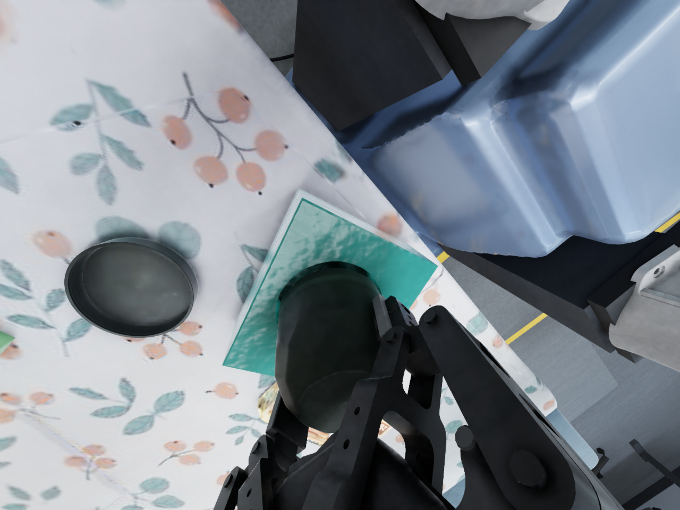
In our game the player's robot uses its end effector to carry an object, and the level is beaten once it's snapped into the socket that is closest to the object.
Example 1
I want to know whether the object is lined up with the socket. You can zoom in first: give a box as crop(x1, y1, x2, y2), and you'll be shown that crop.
crop(190, 200, 410, 420)
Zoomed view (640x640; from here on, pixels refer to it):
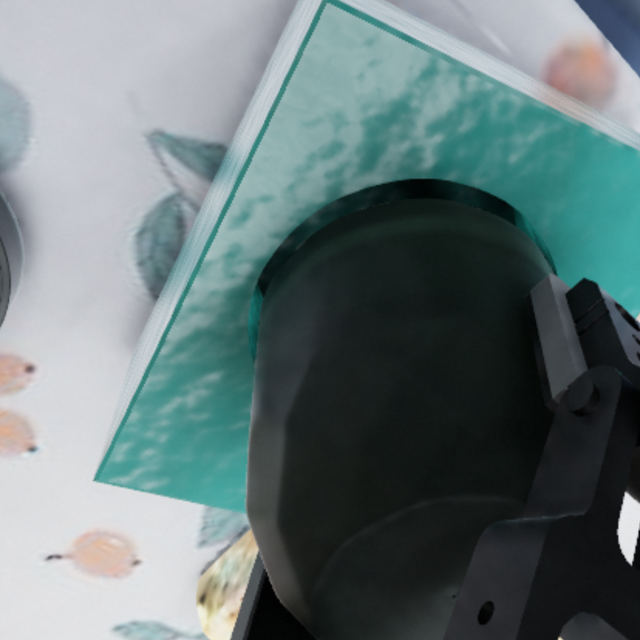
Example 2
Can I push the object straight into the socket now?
Not yet. Swing the object's back end 5.0° right and 2.3° toward the camera, pivoting on its leading end. Then slide it straight in.
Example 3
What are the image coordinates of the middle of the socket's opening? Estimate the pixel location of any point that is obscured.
[410, 323]
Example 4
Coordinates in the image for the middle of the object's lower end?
[414, 332]
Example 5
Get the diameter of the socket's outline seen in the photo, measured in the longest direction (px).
317
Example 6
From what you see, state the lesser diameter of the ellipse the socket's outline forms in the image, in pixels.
259
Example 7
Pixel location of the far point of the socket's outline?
[443, 437]
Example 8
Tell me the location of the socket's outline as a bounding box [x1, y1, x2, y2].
[248, 179, 559, 447]
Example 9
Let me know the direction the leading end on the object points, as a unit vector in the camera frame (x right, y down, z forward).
[-0.12, -0.43, 0.90]
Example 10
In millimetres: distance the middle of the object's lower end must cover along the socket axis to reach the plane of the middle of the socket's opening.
5 mm
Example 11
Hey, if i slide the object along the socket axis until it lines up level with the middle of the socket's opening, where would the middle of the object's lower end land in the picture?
[411, 322]
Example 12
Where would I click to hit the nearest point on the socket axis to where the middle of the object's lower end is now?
[413, 333]
